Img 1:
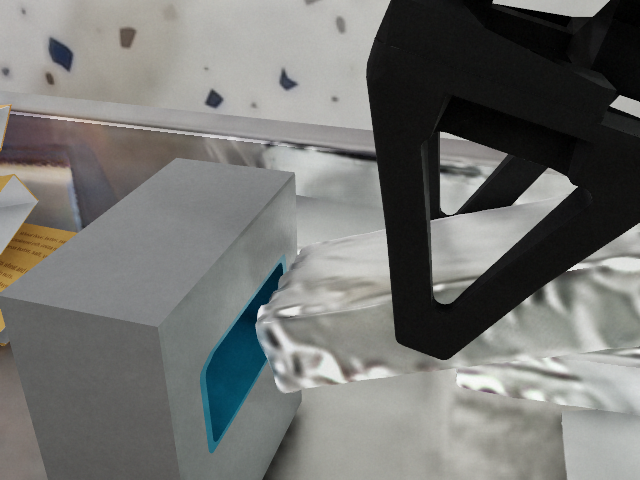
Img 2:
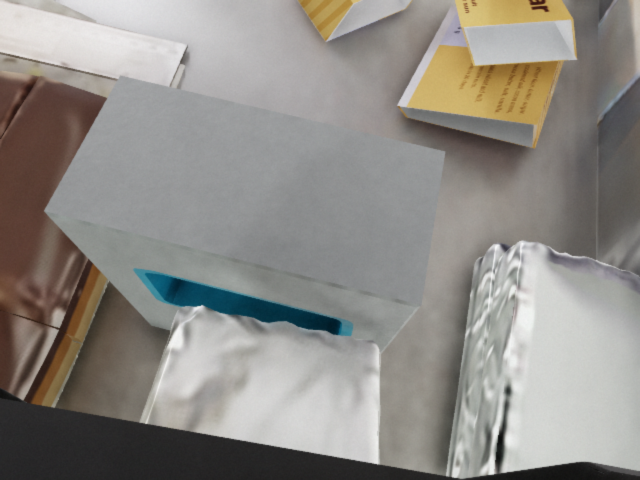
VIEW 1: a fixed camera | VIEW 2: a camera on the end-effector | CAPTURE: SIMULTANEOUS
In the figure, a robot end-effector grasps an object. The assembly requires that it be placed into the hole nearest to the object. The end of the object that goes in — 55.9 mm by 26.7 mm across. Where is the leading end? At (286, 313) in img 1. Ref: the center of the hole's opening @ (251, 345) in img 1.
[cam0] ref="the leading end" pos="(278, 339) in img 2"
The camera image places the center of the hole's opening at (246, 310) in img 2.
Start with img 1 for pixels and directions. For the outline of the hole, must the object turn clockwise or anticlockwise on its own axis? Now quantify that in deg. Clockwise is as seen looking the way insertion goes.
6° anticlockwise
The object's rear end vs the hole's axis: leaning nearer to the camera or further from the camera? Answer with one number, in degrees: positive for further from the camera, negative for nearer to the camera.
-6
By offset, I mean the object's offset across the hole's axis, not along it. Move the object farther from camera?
No
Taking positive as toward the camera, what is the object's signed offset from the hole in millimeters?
-6.2 mm
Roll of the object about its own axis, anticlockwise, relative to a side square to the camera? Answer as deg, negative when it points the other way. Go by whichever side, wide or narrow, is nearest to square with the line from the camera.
+24
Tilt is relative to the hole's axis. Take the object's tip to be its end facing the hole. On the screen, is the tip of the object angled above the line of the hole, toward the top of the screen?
No
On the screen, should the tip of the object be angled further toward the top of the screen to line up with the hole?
Yes
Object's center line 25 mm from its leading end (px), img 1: (362, 301)
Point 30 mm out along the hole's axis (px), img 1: (345, 363)
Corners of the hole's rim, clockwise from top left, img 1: (282, 257), (285, 329), (213, 447), (204, 365)
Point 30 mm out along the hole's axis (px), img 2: (213, 411)
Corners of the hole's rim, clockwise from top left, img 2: (141, 269), (345, 320), (335, 345), (164, 302)
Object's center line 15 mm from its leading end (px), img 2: (269, 388)
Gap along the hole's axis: 7.3 mm
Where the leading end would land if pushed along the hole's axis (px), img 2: (284, 315)
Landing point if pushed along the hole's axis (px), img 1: (265, 309)
